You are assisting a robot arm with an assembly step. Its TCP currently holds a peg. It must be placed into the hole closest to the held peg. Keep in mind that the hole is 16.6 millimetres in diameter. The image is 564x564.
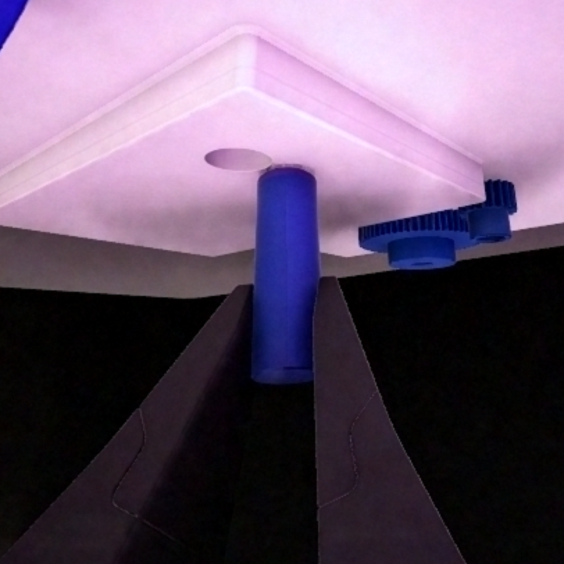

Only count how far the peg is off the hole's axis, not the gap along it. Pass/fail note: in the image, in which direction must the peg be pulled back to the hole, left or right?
Left
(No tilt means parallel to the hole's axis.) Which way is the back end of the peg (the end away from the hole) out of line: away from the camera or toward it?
Toward it
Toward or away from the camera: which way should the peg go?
Toward the camera
